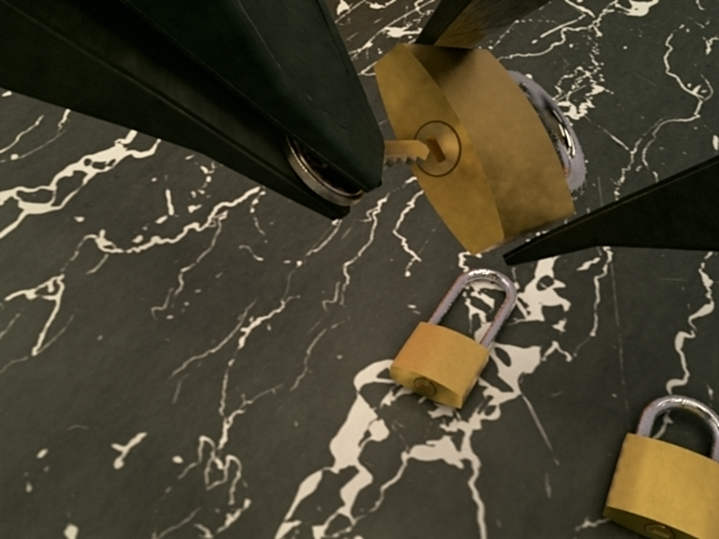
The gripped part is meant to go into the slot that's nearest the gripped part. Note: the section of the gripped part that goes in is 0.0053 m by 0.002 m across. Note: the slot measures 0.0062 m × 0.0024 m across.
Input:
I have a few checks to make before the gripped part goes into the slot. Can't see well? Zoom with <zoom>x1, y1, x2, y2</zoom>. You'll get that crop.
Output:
<zoom>360, 90, 460, 190</zoom>
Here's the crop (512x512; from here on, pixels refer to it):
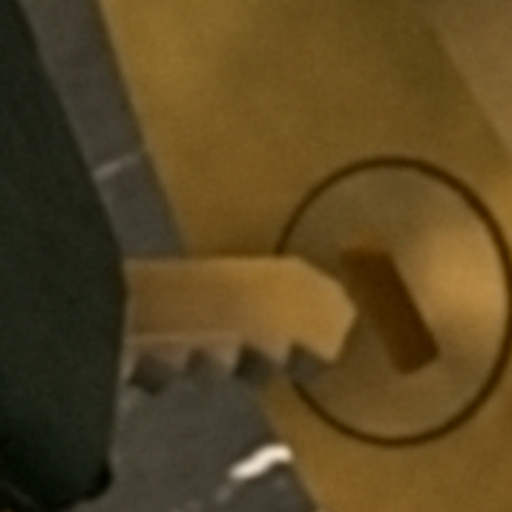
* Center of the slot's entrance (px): [388, 303]
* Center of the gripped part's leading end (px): [331, 307]
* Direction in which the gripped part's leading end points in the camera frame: [0.60, -0.15, 0.79]
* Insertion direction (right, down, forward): [0.59, -0.19, 0.79]
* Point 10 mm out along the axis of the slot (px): [258, 321]
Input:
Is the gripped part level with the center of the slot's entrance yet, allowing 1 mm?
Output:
No
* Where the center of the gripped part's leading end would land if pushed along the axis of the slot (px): [376, 301]
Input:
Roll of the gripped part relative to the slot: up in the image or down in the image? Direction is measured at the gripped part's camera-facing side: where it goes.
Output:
Up
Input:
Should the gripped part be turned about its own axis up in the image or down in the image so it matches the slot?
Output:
Down
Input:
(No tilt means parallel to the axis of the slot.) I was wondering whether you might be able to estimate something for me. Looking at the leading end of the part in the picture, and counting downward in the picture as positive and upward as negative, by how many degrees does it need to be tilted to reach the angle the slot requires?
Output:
-3°
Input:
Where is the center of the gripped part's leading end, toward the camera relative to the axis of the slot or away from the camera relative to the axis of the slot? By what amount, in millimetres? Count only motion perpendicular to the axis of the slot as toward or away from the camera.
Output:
Away, 0.6 mm
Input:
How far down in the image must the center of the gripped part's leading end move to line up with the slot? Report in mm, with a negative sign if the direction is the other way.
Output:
+0.1
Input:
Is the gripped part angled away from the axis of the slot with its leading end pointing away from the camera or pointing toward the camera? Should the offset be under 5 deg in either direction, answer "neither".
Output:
neither
